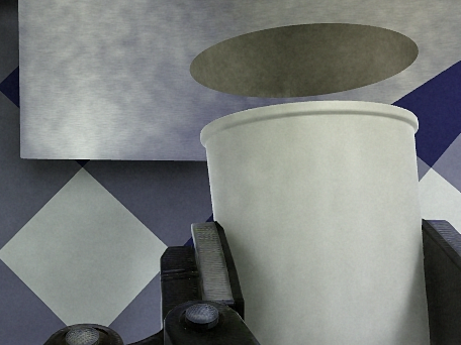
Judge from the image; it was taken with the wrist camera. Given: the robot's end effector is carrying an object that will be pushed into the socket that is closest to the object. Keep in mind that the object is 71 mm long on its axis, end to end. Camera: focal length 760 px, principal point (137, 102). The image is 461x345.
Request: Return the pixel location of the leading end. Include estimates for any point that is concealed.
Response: (306, 128)
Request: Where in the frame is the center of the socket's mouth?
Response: (301, 65)
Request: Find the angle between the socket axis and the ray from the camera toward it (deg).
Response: 70.8
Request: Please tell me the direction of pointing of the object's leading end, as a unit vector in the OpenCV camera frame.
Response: [-0.02, -0.96, 0.28]
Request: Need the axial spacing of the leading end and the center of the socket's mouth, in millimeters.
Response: 13.1
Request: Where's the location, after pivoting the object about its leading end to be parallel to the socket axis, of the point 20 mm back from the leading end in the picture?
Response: (314, 220)
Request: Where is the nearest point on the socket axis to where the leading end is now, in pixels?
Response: (306, 123)
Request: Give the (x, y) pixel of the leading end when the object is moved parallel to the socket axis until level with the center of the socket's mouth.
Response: (301, 72)
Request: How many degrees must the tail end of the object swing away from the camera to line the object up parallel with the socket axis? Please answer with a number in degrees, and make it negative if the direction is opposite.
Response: -0.7
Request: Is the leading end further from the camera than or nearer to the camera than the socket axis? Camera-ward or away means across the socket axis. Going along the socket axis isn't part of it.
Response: further
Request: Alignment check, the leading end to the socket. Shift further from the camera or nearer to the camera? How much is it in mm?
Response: 4.6 mm nearer
